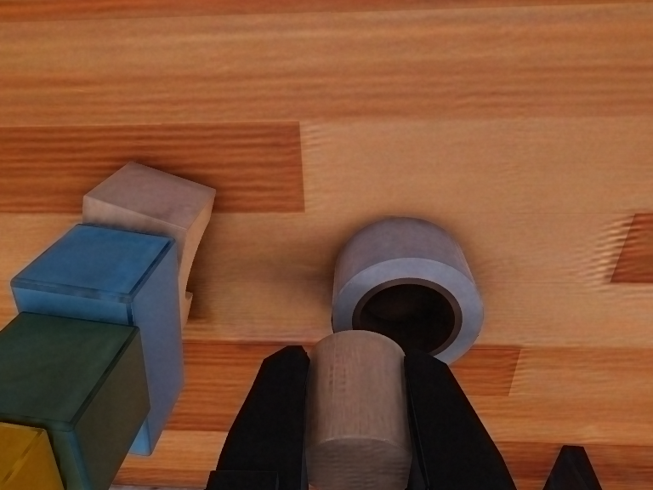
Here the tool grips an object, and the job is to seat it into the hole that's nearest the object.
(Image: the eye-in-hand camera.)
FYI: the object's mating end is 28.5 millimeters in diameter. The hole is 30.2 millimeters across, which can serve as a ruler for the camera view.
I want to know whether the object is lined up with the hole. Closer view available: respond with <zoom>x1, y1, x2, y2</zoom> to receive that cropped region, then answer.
<zoom>200, 160, 530, 490</zoom>
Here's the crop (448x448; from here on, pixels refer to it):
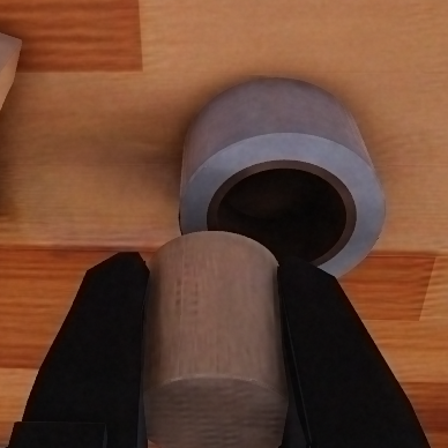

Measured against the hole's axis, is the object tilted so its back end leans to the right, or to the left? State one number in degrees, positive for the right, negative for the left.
0

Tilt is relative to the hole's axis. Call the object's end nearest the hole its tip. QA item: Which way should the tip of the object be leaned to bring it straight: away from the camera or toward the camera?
The tip should be leaned 5° away from the camera.

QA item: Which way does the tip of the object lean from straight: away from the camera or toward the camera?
The tip leans 5° toward the camera.

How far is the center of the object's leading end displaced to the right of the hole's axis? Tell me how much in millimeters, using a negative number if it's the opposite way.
-15.8

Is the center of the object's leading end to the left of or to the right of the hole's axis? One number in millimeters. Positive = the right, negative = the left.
-15.8
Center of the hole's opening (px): (280, 220)
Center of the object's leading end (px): (212, 274)
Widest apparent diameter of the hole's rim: 130 px
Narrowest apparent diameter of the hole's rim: 99 px
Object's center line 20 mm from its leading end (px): (213, 362)
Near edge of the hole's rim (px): (278, 168)
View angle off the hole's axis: 41°
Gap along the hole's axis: 17.2 mm
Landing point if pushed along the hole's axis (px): (212, 220)
